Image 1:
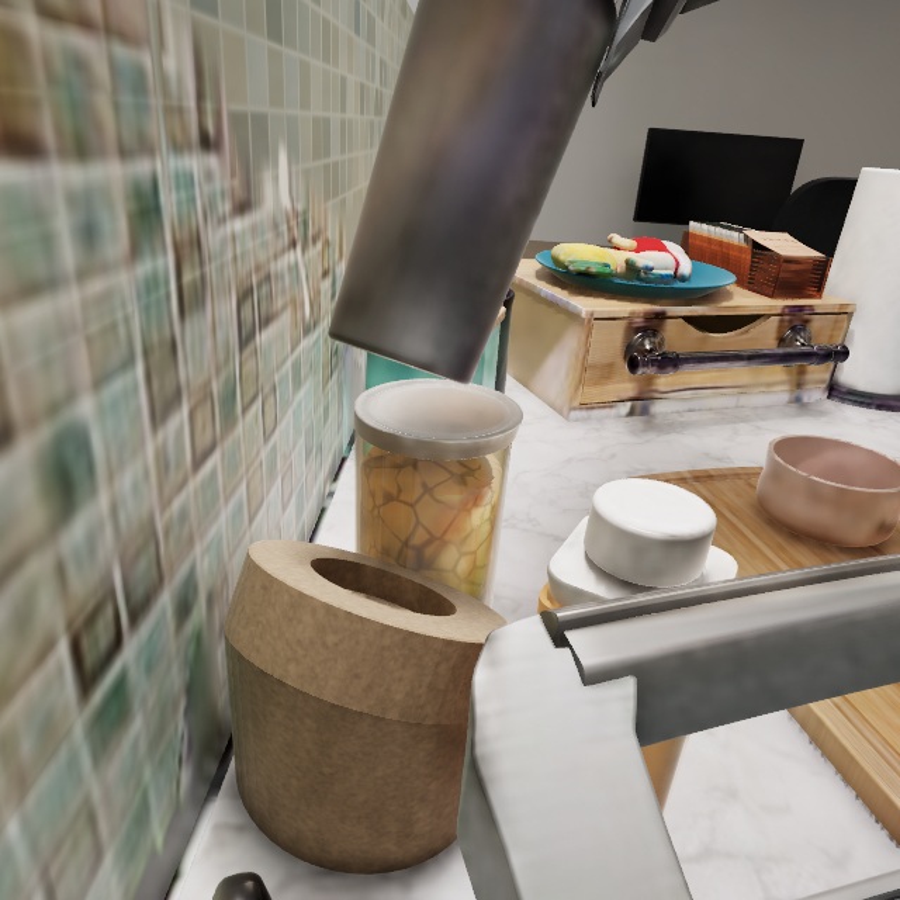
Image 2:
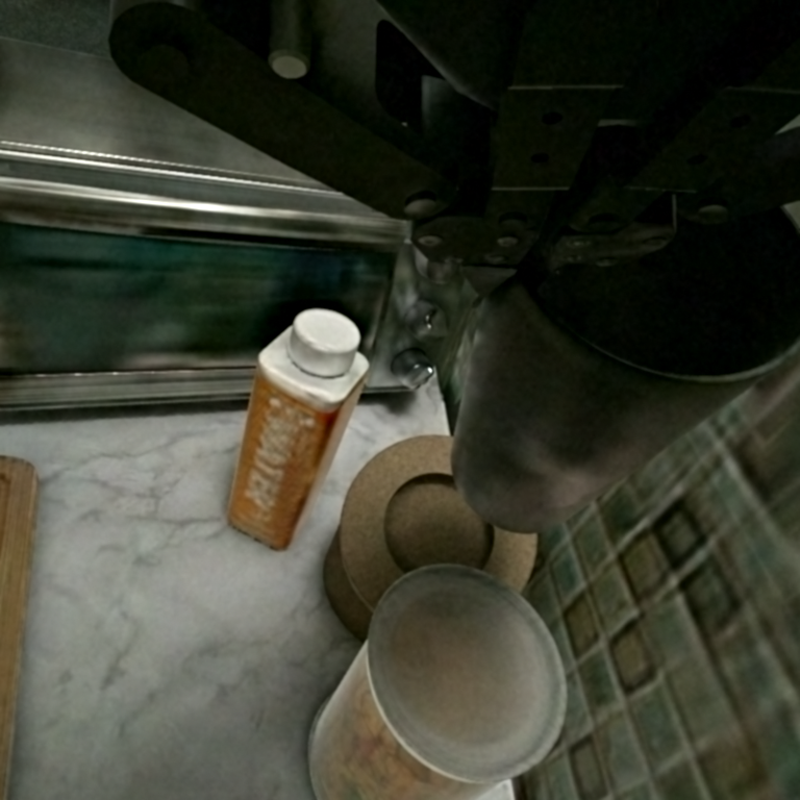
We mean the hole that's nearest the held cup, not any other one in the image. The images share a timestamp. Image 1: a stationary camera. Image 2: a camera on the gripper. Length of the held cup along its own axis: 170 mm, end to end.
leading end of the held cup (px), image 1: [398, 362]
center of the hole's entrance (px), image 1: [384, 585]
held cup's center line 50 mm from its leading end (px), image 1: [432, 258]
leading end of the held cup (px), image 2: [516, 466]
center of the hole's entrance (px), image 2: [439, 528]
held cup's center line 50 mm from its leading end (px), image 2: [542, 426]
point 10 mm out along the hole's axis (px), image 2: [441, 525]
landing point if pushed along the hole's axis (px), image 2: [478, 509]
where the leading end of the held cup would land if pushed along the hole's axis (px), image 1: [327, 573]
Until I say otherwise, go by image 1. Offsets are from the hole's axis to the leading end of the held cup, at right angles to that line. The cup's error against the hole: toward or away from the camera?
Toward
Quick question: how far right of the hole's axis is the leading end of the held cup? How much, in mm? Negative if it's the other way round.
-27
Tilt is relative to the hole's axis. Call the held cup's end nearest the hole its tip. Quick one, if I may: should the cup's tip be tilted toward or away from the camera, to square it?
Toward
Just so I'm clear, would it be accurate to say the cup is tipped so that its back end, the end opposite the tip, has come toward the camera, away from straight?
Yes
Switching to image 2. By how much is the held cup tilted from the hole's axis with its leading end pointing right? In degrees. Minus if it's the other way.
0
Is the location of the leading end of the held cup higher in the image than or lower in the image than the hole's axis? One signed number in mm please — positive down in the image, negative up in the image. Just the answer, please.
-13
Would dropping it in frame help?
Yes
